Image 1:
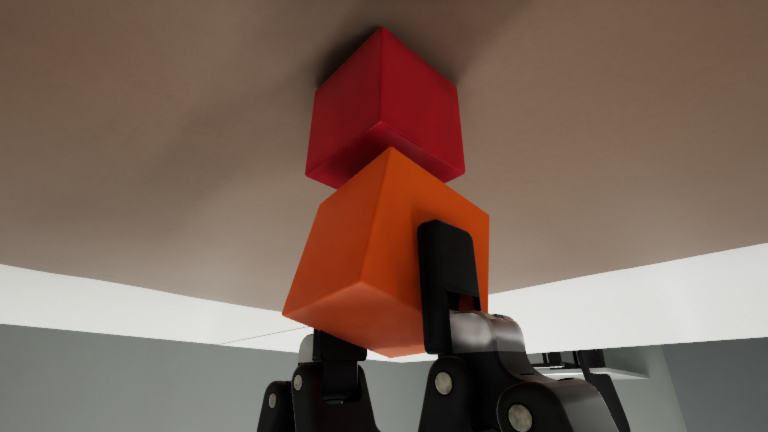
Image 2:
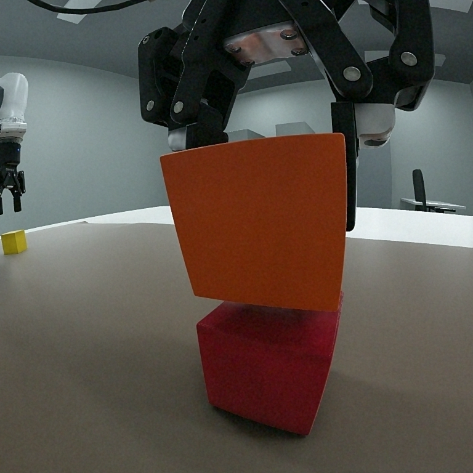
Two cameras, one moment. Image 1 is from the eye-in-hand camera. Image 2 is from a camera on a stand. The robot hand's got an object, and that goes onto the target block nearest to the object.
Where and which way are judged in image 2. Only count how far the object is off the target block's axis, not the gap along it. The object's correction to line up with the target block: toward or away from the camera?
Toward
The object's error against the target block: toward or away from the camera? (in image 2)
Away
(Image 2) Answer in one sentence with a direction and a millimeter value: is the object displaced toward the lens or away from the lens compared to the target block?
It is displaced 6.5 mm away from the lens.
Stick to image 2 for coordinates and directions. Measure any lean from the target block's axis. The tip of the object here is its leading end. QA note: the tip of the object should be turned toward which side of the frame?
Left
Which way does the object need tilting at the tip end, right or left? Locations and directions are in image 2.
Left
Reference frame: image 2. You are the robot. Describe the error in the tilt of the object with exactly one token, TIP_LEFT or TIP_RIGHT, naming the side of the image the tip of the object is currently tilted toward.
TIP_RIGHT
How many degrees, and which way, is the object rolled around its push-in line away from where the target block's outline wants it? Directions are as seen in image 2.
6° counterclockwise.
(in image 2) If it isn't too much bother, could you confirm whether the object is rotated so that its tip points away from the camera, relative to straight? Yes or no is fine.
Yes
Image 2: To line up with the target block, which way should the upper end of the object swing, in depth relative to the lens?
Away from the lens
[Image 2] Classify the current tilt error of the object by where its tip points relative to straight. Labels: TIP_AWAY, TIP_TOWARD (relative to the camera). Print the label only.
TIP_AWAY
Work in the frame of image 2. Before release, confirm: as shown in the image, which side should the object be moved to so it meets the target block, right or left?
Right
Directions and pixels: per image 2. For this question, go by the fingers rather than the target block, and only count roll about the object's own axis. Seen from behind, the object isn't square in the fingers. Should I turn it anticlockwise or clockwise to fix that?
clockwise
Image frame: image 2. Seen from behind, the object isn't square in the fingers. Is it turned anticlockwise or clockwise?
anticlockwise
